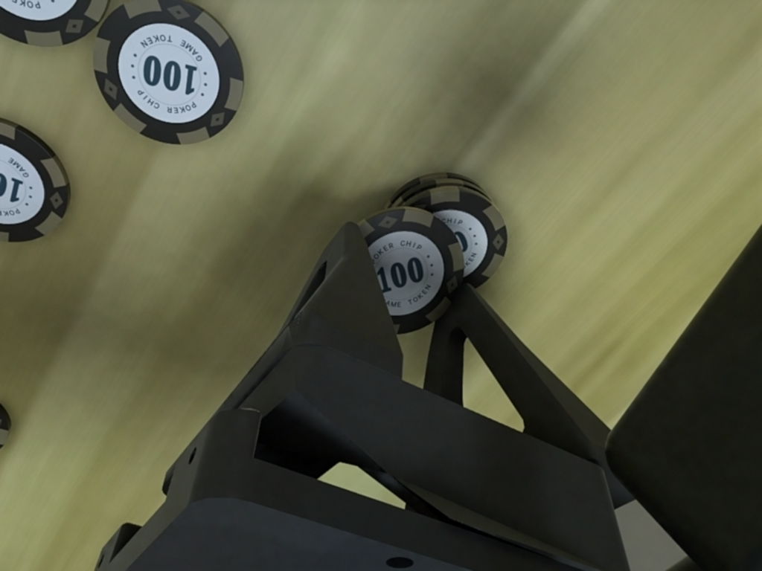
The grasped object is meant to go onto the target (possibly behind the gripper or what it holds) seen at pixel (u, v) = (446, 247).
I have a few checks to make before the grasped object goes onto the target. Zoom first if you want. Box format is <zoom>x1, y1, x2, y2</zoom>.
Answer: <zoom>250, 90, 590, 430</zoom>
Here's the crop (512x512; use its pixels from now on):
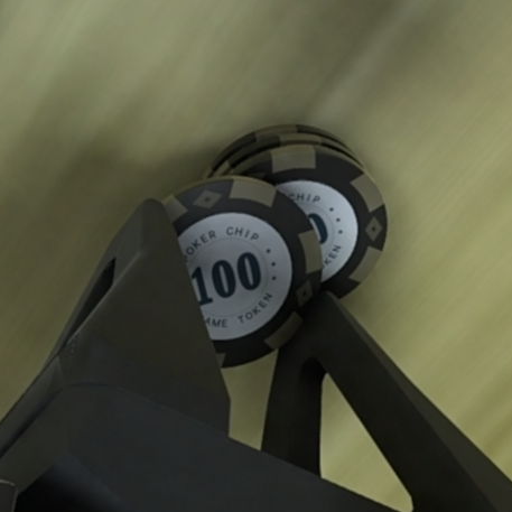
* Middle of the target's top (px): (295, 238)
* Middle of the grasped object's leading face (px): (223, 272)
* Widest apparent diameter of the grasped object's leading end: 199 px
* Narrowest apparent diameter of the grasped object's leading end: 180 px
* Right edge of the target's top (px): (387, 211)
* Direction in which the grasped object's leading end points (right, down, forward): [-0.22, -0.36, 0.91]
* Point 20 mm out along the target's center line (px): (313, 289)
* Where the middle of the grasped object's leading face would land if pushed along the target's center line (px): (217, 243)
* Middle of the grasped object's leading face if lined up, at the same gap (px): (305, 266)
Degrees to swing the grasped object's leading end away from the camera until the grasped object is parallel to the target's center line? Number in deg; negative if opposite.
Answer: -9
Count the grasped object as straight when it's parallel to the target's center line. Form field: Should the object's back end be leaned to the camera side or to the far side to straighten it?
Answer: The back end should be leaned 9° to the far side.
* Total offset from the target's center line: 17 mm
